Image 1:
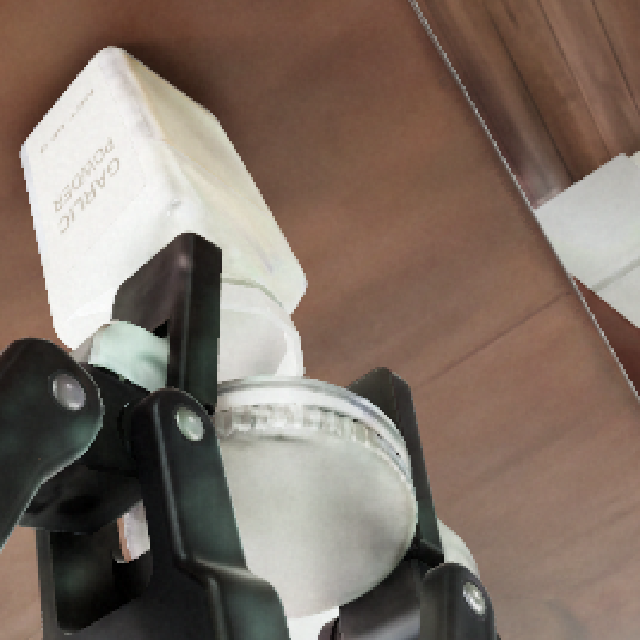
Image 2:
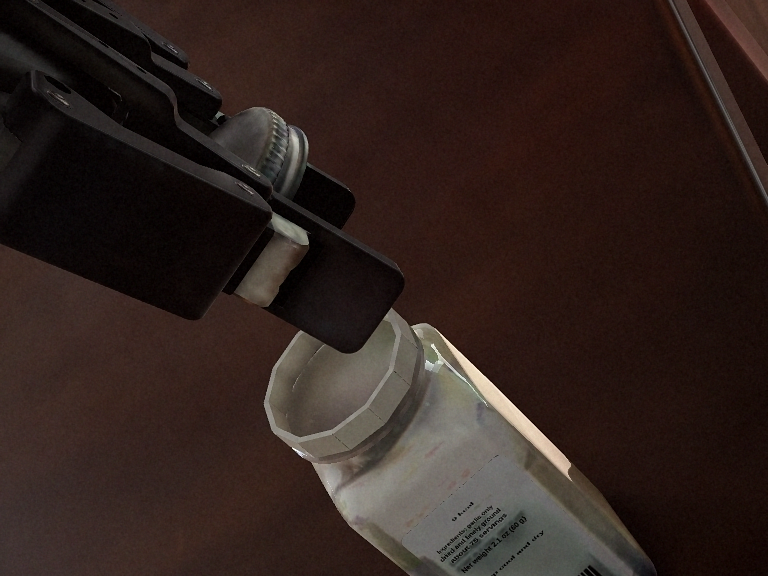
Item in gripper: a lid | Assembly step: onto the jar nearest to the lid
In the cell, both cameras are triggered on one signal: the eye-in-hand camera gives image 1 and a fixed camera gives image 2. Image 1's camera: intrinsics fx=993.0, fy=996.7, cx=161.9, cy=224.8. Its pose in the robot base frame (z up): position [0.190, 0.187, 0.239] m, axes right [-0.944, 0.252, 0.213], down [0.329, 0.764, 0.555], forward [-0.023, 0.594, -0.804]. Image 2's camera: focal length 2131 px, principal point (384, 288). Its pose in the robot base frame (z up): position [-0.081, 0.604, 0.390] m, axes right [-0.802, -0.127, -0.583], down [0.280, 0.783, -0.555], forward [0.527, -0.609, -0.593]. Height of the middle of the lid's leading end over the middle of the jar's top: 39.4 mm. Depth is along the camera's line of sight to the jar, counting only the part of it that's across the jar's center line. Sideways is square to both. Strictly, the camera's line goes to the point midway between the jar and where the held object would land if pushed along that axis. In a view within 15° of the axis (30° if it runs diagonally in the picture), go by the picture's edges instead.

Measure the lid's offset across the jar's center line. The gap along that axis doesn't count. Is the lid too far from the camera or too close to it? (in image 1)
Too close to the camera, by 16 mm.
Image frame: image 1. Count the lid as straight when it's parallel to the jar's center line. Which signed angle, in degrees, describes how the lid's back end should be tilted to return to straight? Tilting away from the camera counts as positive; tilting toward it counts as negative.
+5°
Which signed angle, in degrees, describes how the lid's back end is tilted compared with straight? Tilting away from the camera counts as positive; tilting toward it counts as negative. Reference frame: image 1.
-5°
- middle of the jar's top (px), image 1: (210, 381)
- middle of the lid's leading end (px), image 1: (263, 482)
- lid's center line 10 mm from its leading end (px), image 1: (270, 534)
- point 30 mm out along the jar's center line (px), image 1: (254, 500)
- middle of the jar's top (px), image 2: (331, 368)
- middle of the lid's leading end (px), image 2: (240, 211)
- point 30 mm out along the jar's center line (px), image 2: (248, 295)
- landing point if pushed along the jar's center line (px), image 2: (347, 310)
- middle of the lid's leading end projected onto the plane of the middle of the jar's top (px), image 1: (201, 320)
